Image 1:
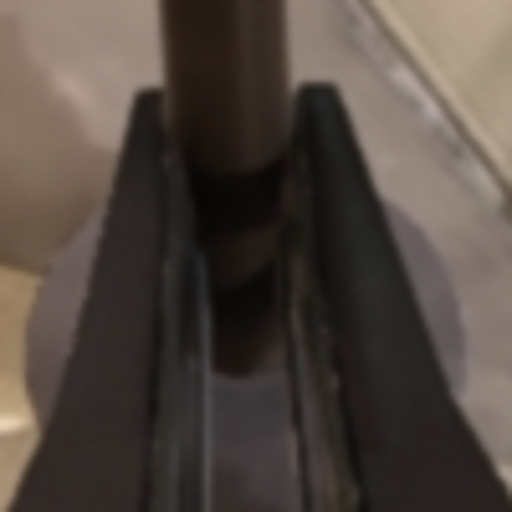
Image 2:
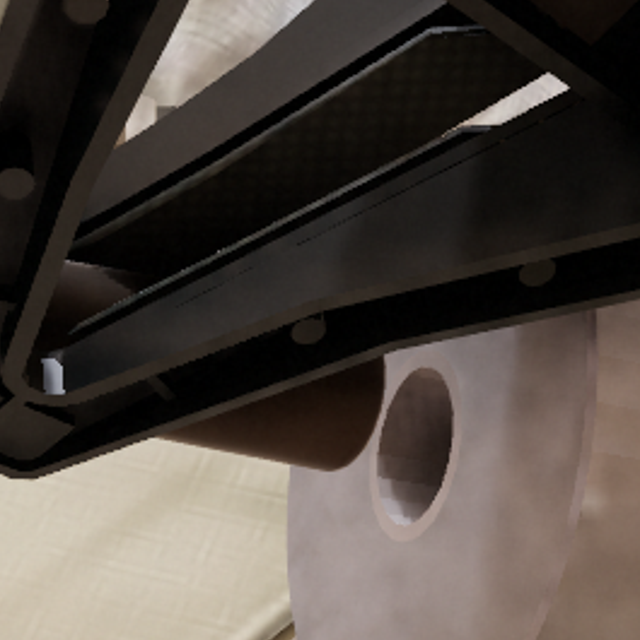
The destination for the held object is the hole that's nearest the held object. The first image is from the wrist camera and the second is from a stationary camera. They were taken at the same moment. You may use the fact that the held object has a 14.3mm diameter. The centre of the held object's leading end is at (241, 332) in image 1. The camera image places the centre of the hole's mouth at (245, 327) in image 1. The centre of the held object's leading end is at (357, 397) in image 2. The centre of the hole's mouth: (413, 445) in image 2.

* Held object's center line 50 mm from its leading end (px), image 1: (225, 56)
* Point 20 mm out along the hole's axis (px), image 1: (240, 246)
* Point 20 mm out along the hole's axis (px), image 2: (217, 411)
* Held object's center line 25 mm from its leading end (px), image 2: (91, 345)
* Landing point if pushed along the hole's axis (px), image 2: (439, 412)
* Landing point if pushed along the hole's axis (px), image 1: (243, 363)

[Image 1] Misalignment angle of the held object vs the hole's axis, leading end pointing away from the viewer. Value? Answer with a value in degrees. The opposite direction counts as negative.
1

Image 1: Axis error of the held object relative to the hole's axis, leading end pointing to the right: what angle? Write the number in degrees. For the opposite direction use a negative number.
0

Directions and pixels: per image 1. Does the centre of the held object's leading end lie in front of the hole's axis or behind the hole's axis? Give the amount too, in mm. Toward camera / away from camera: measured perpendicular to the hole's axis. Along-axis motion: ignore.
In front, 5 mm
